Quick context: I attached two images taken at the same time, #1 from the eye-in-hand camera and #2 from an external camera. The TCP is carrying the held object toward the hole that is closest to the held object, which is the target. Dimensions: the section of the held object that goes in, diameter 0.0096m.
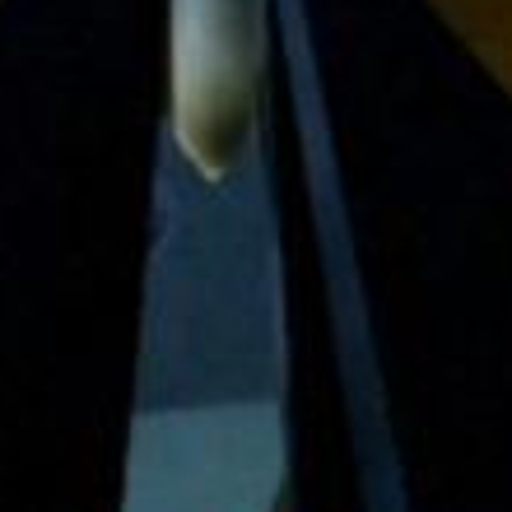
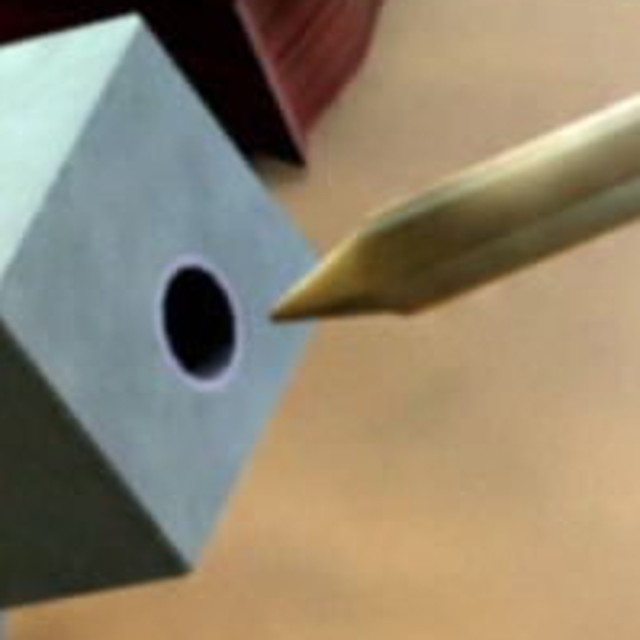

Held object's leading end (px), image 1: (214, 177)
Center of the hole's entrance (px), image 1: (131, 210)
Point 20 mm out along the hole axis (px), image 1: (151, 114)
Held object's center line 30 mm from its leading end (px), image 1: (215, 43)
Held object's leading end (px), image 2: (272, 317)
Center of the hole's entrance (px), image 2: (199, 323)
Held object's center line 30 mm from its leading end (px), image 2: (552, 195)
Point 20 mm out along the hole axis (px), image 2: (379, 285)
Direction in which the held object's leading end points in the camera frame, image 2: [-0.79, 0.35, 0.50]
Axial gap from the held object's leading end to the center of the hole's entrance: 15 mm
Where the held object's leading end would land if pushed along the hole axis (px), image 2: (135, 346)
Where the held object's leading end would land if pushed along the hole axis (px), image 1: (196, 249)
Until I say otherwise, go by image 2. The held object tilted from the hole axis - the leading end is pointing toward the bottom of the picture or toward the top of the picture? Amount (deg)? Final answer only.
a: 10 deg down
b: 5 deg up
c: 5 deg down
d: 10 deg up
a
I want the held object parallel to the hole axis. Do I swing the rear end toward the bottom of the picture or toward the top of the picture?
Down
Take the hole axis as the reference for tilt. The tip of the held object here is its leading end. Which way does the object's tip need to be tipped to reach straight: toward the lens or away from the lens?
Away from the lens, by 4°.
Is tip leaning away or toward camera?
toward
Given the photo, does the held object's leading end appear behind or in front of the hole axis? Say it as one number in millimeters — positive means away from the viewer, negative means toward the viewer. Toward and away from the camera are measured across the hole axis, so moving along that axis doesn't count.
-9
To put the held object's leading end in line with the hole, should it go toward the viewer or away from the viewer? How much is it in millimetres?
Away, 9 mm
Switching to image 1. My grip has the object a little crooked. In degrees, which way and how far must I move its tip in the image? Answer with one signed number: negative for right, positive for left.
7°
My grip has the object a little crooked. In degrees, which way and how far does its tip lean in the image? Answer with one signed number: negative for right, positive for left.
-7°
